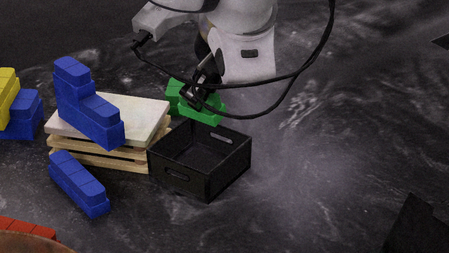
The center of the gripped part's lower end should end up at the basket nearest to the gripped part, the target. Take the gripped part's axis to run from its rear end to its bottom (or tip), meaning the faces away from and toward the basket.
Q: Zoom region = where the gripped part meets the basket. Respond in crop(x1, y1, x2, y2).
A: crop(110, 43, 320, 253)
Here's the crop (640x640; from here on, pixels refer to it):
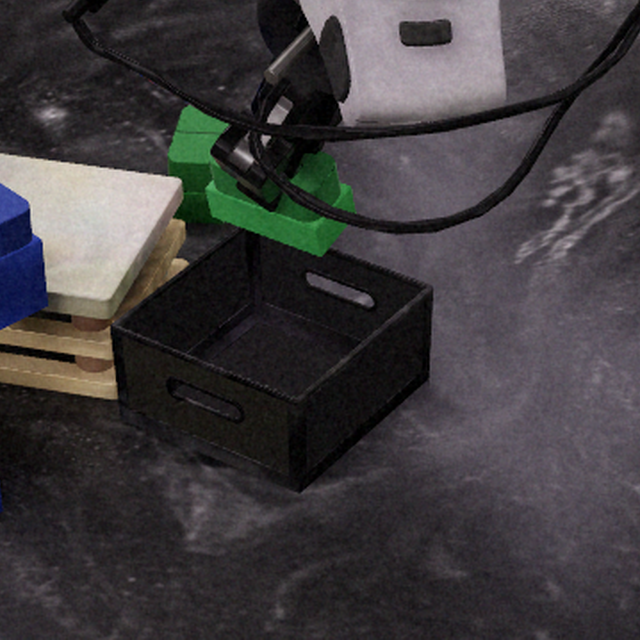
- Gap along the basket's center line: 37 mm

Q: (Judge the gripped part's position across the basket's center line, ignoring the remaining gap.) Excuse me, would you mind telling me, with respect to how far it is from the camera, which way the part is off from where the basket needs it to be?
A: Too far from the camera

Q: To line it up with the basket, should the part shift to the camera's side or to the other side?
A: the camera's side
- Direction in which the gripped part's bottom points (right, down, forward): [0.14, 0.69, 0.71]
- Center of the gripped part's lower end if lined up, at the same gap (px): x=270, y=240

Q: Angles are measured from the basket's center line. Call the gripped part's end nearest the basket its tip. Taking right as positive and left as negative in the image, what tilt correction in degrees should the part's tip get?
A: -8°

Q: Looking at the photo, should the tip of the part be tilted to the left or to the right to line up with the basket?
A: To the left.

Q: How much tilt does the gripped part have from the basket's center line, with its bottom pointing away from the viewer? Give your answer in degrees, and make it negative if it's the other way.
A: 12
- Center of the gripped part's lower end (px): x=283, y=215
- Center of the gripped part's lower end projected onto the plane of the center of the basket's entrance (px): x=286, y=280
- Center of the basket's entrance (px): x=273, y=305
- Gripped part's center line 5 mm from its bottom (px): x=282, y=207
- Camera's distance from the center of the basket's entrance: 128.3 cm

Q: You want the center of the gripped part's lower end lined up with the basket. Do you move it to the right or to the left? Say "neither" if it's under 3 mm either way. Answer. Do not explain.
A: Left
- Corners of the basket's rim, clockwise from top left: x=116, y=325, x=250, y=220, x=427, y=286, x=298, y=399
